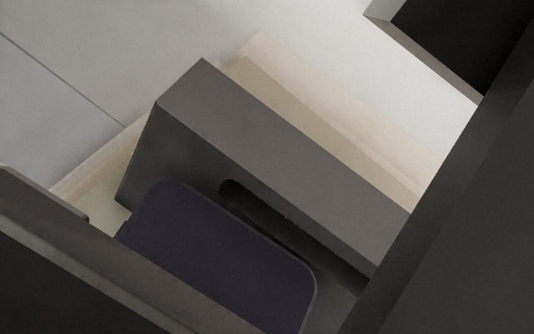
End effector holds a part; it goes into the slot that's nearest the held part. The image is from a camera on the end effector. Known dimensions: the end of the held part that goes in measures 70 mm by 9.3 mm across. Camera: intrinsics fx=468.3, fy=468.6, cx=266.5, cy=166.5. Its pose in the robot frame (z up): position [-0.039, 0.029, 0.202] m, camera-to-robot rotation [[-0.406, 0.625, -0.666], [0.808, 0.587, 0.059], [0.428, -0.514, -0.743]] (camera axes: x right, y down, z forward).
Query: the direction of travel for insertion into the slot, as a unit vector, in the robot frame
[-1.00, 0.00, 0.00]

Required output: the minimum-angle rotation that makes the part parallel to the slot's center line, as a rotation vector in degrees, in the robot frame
[0, -9, -5]

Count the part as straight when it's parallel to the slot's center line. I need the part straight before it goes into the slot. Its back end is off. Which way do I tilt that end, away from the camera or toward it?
Toward the camera.

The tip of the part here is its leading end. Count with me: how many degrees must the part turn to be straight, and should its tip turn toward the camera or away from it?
10 degrees, away from the camera.

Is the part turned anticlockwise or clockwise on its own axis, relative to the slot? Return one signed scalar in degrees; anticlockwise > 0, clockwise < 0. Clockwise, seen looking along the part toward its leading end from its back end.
-4

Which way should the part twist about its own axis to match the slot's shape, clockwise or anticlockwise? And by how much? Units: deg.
anticlockwise, 4°

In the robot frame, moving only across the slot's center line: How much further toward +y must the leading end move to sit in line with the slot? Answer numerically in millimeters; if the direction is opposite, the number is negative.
+21.5

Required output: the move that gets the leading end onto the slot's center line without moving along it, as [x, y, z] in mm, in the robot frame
[0.0, 21.5, 6.5]

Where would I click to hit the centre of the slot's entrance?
(304, 245)

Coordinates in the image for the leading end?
(244, 225)

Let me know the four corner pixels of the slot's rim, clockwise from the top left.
(227, 174), (397, 299), (374, 309), (213, 192)

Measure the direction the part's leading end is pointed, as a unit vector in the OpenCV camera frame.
[0.40, -0.74, 0.53]

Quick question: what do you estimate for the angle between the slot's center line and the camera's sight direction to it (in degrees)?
54°

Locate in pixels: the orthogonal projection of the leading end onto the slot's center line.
(301, 252)

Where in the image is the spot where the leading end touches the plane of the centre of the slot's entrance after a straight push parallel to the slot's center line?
(248, 218)
